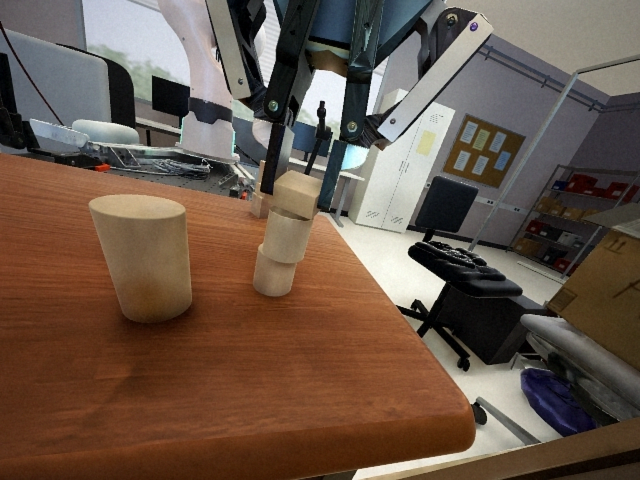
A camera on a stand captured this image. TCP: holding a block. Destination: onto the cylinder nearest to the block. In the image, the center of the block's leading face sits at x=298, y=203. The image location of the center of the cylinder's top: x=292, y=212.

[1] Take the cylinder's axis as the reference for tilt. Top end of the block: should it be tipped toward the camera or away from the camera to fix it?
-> away
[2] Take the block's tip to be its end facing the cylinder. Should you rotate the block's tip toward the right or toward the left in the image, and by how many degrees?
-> Toward the left, 3°
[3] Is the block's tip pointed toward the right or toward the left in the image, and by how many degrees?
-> Toward the right, 3°
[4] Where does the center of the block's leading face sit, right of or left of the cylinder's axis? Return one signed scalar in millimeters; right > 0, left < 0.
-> +3
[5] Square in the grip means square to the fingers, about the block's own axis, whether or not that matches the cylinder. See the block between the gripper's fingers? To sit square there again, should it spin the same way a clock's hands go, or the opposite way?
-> It should spin the opposite way to a clock's hands, by 10°.
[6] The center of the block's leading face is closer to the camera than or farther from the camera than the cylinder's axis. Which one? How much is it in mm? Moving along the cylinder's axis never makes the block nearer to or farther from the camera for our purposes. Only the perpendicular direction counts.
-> Unclear from this view: somewhere between 1 mm closer and 10 mm farther. A closer look or another angle would help.
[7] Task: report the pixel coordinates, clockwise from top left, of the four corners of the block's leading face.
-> x=266, y=203, x=288, y=189, x=327, y=203, x=311, y=220
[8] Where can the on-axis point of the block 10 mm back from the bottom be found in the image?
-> x=301, y=188
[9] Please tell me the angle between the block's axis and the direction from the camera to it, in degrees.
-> 64°
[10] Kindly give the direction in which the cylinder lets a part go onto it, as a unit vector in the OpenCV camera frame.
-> [-0.25, 0.91, 0.34]
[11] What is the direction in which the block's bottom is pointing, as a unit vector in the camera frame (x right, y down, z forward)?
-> [-0.21, 0.80, 0.56]
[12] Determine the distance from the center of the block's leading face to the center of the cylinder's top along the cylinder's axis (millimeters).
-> 6 mm
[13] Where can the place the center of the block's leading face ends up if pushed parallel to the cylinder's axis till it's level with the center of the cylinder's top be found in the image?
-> x=296, y=212
